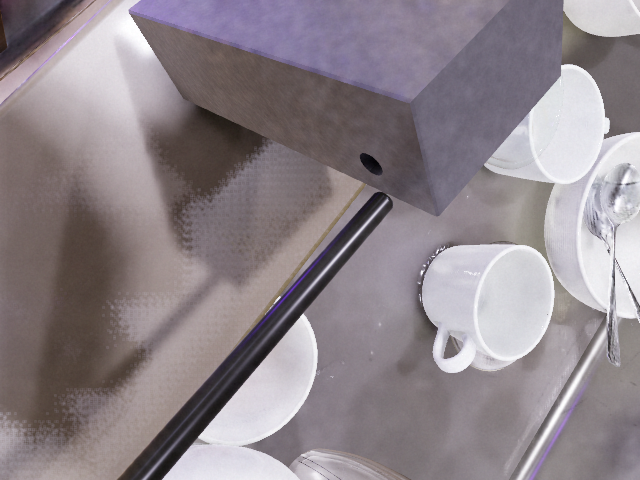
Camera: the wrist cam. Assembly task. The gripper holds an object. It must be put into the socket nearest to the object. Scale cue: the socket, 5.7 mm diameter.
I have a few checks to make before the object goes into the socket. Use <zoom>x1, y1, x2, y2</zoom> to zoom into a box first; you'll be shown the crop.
<zoom>270, 140, 480, 350</zoom>
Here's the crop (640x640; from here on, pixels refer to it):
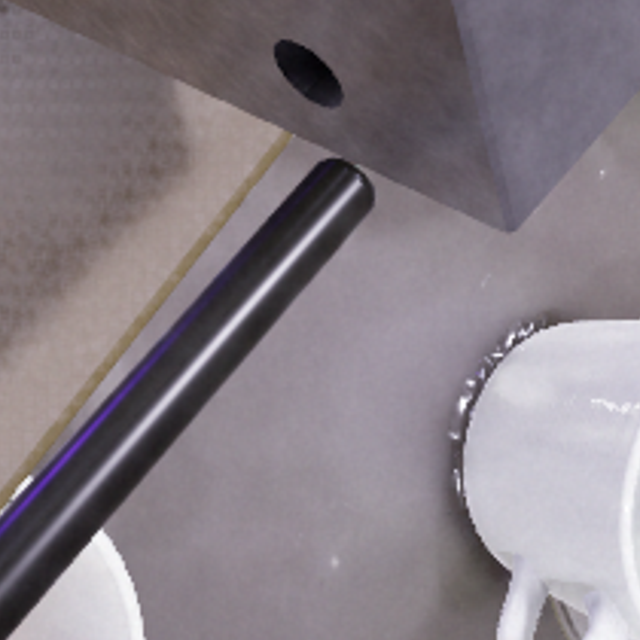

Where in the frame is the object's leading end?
(354, 176)

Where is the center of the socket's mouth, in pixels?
(308, 74)

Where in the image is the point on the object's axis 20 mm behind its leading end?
(150, 409)

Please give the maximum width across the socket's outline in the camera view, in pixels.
89

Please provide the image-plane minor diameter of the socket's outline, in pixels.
39

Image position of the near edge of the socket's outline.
(321, 58)

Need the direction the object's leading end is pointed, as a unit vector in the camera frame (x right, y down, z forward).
[0.64, -0.72, 0.26]

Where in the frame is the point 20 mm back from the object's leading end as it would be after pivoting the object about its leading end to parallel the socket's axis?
(145, 402)

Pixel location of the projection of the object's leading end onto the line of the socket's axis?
(278, 105)

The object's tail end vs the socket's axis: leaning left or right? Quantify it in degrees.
1° right

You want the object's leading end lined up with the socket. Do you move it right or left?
Left

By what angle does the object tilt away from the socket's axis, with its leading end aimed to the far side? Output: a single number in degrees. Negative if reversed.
-1
